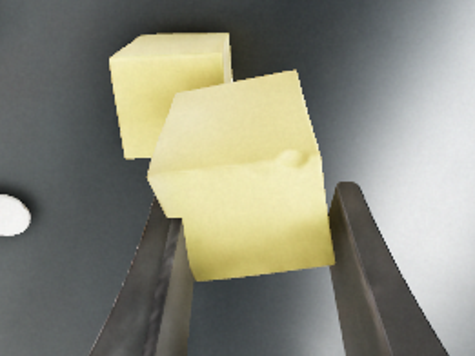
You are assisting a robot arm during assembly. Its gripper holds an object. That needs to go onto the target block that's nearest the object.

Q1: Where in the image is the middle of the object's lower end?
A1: (248, 131)
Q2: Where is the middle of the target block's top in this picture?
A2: (170, 109)
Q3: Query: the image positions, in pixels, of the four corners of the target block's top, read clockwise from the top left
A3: (107, 56), (223, 54), (227, 159), (123, 159)
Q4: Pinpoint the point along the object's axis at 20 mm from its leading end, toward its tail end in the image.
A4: (248, 179)
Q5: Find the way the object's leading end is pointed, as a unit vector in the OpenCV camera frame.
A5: [0.02, -0.52, 0.86]
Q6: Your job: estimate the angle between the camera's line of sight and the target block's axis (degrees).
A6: 24.2 deg
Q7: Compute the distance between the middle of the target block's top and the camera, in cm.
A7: 11.7 cm
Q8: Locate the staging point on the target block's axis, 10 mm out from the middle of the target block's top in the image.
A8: (162, 122)
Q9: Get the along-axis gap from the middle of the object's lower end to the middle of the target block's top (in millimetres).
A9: 7.3 mm
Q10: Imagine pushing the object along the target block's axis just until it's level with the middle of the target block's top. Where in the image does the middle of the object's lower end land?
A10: (249, 121)
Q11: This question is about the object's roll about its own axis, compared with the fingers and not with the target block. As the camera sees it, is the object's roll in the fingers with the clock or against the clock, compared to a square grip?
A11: against the clock
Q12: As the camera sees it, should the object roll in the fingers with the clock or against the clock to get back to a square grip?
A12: with the clock
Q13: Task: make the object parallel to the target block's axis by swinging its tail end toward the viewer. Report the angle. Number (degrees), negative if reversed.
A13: 11.5
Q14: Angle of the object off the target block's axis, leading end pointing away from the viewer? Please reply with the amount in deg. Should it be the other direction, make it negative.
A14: -11.5
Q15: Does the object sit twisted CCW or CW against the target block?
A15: It sits twisted 11.5° CCW.
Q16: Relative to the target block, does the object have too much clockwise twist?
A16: No.
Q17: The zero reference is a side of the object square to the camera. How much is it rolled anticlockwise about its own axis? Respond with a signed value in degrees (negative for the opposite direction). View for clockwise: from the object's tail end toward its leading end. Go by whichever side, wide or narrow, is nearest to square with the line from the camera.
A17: 12.6
